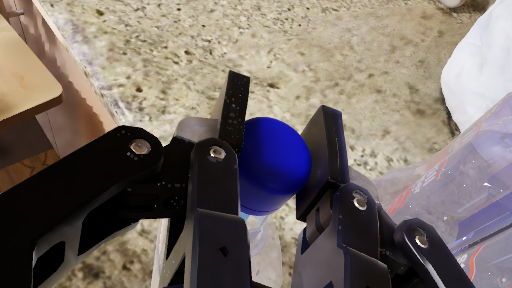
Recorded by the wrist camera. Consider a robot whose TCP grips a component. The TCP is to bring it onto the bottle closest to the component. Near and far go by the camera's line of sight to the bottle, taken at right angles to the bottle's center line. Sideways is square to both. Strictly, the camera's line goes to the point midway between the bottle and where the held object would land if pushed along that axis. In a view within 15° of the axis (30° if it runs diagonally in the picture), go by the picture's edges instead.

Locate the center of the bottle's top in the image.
[243, 207]

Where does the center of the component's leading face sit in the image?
[252, 178]

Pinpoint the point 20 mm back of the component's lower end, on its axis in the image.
[275, 149]

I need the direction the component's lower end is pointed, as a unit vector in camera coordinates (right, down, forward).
[-0.38, 0.53, 0.76]

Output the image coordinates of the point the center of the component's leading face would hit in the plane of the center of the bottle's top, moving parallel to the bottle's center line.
[237, 207]

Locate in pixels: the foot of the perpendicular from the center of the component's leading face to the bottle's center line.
[258, 177]

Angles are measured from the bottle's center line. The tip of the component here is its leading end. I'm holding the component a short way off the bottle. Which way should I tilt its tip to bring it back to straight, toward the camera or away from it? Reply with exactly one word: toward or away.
away

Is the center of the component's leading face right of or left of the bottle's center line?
Left

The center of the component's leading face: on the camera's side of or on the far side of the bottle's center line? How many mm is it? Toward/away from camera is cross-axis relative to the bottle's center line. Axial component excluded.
Camera's side, 1 mm

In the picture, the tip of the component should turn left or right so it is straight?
right

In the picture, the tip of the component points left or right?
left

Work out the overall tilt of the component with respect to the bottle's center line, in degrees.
8°
